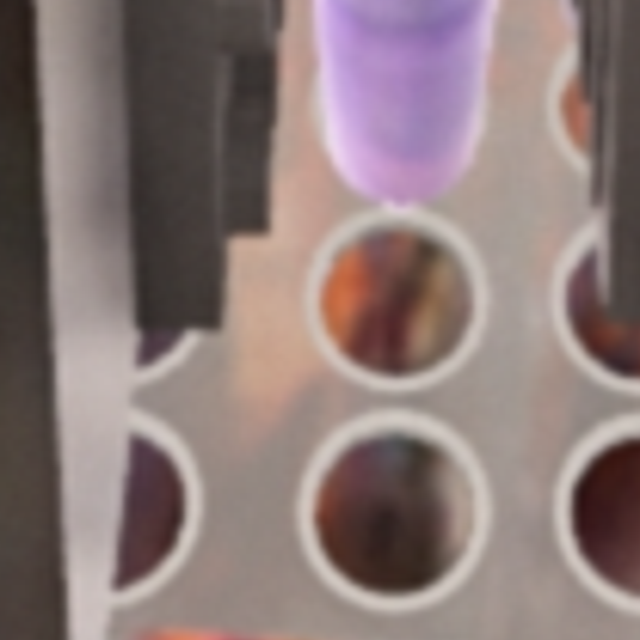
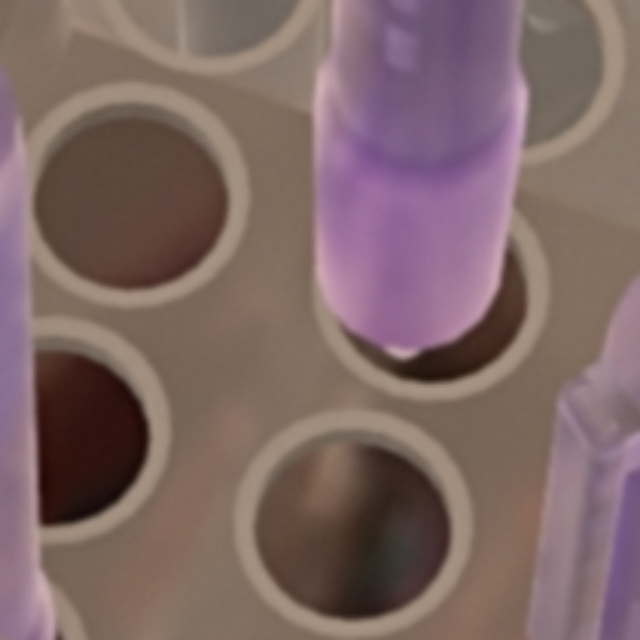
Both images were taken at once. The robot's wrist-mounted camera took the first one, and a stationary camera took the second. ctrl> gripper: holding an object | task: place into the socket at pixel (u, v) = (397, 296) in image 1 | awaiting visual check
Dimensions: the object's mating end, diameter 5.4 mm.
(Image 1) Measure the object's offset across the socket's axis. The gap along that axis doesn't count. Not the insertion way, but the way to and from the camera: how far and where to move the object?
5.5 mm closer to the camera
